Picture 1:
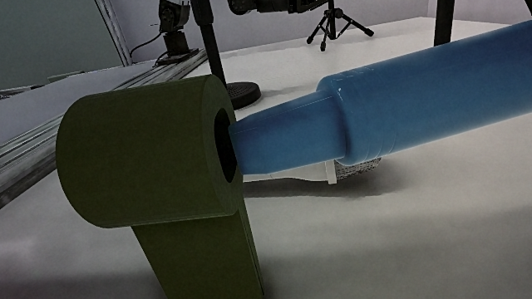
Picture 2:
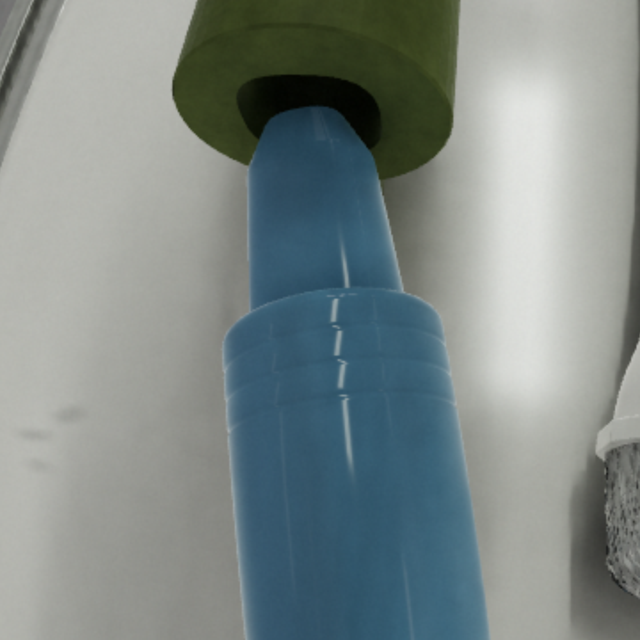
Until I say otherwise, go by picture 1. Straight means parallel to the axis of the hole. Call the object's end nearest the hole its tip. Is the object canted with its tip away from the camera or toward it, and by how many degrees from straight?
Tip toward the camera, 12°
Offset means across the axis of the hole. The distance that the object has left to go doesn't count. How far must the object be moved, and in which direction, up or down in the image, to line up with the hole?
2 mm up
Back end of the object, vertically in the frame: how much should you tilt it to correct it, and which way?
8°, down
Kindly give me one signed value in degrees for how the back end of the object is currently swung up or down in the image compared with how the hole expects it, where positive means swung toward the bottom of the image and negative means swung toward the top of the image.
-8°
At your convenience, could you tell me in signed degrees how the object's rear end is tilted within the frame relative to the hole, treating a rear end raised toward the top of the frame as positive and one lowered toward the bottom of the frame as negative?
+8°
